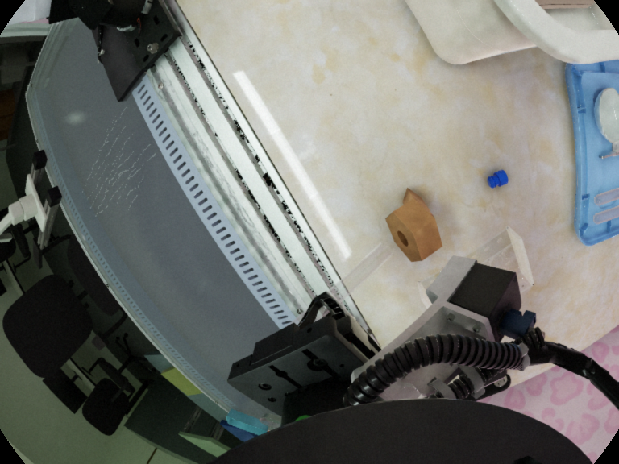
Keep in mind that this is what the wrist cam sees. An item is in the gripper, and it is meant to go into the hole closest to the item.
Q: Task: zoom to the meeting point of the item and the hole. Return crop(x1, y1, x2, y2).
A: crop(310, 210, 420, 320)
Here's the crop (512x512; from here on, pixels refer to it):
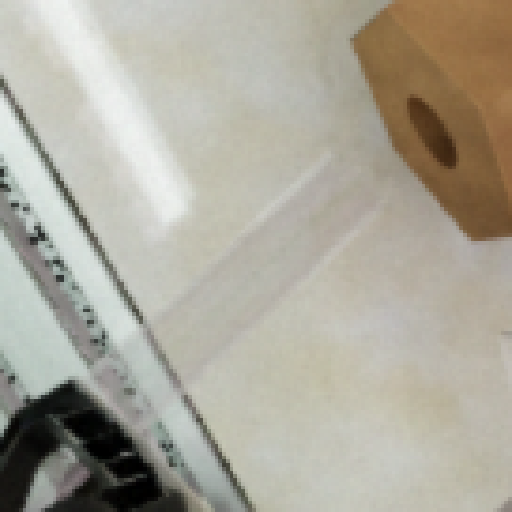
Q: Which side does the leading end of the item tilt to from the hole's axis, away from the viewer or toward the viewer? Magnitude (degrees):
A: 1° away
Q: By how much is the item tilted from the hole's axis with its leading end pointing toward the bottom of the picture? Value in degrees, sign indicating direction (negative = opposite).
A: -11
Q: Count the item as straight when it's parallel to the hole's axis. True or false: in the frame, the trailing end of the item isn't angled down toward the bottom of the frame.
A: False
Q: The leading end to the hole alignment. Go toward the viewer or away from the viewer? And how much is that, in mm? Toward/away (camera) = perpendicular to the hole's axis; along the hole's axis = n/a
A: Unclear from this view: probably between 1 mm away and 11 mm away. I'd look again from closer, or from another side.
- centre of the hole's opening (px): (432, 132)
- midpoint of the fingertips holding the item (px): (78, 431)
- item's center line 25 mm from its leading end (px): (258, 272)
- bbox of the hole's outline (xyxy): [407, 95, 457, 168]
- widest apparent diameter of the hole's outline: 84 px
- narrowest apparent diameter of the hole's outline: 27 px
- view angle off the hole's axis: 71°
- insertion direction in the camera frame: [0.86, -0.50, 0.03]
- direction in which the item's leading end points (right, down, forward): [0.75, -0.65, 0.08]
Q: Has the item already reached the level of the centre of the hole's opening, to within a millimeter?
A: no
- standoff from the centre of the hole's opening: 19 mm
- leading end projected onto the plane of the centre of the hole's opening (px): (436, 128)
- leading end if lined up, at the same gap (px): (351, 184)
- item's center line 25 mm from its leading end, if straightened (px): (242, 251)
